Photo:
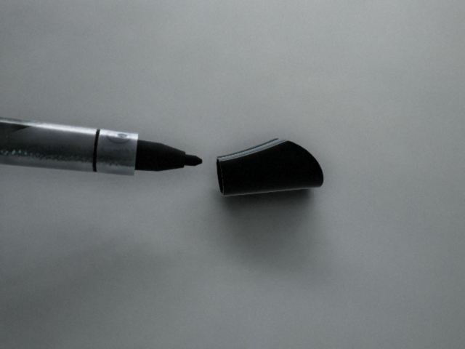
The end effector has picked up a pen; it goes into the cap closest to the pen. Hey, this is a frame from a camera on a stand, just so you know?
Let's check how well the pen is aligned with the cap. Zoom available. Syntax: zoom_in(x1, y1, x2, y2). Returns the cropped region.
zoom_in(130, 90, 250, 210)
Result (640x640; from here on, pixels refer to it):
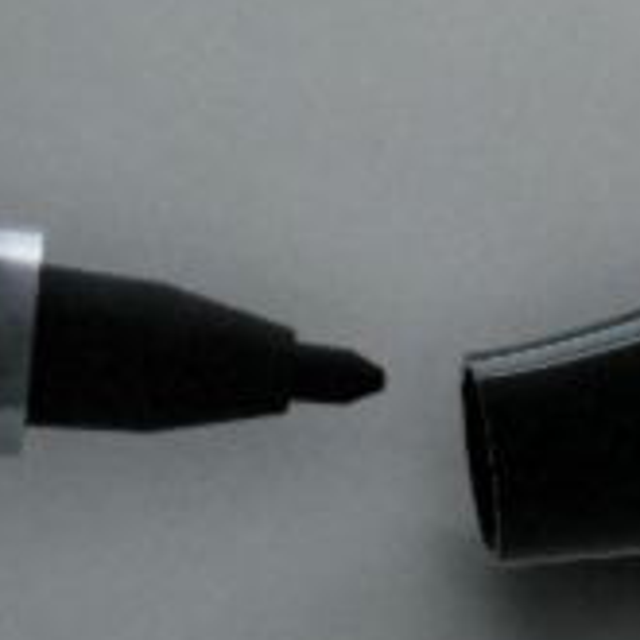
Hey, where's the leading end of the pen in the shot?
(386, 380)
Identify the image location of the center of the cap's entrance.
(479, 459)
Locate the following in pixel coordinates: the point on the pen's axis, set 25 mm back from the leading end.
(14, 342)
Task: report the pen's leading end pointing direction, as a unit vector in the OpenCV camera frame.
[0.96, 0.09, 0.27]
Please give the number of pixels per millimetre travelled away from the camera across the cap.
1.6
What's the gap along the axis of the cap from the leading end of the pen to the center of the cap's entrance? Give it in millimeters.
6.2 mm
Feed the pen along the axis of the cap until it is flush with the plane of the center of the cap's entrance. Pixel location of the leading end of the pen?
(474, 369)
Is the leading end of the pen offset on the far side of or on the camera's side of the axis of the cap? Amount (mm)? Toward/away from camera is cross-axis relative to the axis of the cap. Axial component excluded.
Can't tell exactly from this view: somewhere between 9.0 mm to the camera's side and 2.0 mm to the far side. I'd look again from closer, or from another side.
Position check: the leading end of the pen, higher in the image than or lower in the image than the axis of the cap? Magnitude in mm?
Higher, 6.4 mm
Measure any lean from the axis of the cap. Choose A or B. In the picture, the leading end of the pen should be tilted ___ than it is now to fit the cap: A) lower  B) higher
B
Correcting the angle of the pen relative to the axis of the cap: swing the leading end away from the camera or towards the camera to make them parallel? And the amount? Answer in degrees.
Towards, 7°
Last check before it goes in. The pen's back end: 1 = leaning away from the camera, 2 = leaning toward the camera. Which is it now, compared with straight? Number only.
2
